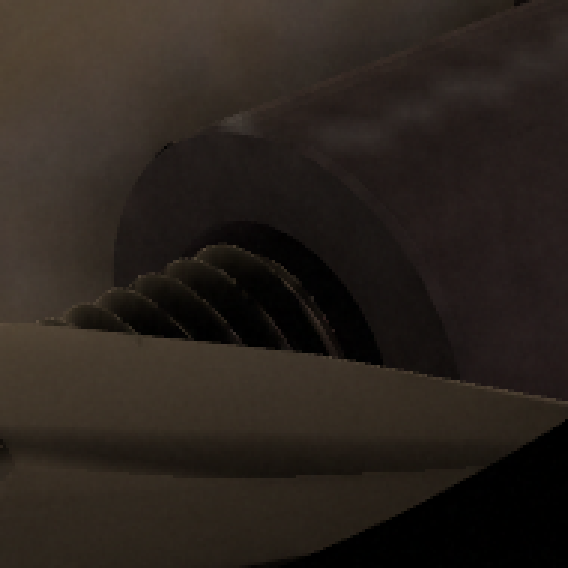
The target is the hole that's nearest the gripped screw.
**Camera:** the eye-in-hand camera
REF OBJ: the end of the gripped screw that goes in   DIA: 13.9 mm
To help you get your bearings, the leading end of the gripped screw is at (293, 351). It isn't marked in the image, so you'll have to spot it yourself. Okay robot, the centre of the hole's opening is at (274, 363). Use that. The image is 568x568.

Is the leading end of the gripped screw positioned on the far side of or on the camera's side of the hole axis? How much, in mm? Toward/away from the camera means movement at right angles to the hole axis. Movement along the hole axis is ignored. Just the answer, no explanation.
10.8 mm to the camera's side
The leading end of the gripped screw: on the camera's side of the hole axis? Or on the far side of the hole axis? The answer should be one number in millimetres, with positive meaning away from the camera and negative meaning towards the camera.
-10.8
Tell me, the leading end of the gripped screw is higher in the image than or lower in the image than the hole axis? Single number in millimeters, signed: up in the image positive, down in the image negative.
0.2
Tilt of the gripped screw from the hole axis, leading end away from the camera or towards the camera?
towards
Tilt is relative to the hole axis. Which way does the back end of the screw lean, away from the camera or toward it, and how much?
Away from the camera, 14 degrees.
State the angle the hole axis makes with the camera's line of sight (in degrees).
52
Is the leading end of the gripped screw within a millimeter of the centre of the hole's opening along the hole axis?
no
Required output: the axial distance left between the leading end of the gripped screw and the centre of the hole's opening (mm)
6.9
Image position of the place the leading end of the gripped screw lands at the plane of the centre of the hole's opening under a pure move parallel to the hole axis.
(388, 308)
